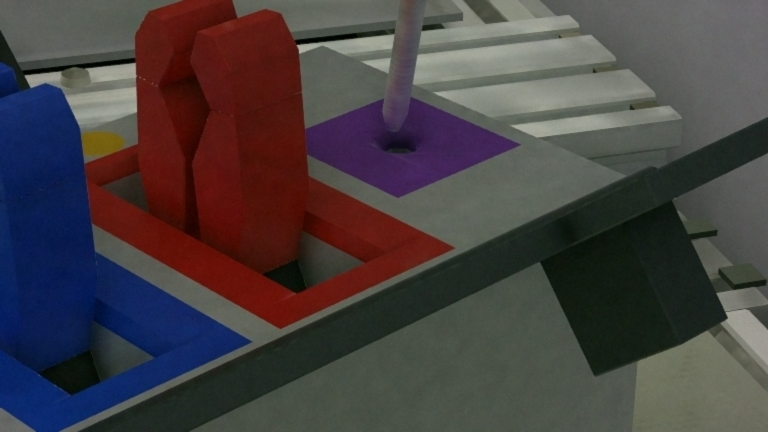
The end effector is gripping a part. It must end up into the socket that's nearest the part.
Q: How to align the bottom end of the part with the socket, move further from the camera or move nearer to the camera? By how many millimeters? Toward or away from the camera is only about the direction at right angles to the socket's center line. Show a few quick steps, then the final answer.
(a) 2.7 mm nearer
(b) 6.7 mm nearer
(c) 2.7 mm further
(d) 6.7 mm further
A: Lower end at x=392, y=129, socket at x=399, y=142
Gap along the axis ≈ 1.5 mm
Pushed straight in, it lands at x=392, y=136
Its miss has a component of 5.9 px further from the camera
Scale that way ≈ 2.19 px/mm
Offset = 5.9 / 2.19 = 2.7 mm
So: a
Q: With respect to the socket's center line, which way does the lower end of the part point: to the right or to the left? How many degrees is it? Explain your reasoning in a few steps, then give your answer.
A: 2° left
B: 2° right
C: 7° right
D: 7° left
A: Lower end at x=392, y=129
20 mm back along its center line: x=406, y=43
If it were straight, that would be at x=393, y=35
The difference has a component of 12.4 px to the right
At about 5.21 px/mm, that's 12.4 / 5.21 = 2.4 mm
Its top leans asin(2.4 / 20) = 7° that way, so its lower end points to the left
So: D
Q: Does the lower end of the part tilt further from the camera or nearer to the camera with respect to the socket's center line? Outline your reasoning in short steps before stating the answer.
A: If it were straight, the part would be seen about 65° from end-on
It's seen about 56° from end-on
Its top leans 65 - 56 = 9° nearer to the camera, so its lower end points further from the camera
So: Further
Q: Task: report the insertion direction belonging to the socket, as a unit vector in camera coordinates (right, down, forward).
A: [-0.01, 0.89, 0.46]
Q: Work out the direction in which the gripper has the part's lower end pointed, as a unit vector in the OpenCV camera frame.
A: [-0.13, 0.80, 0.59]
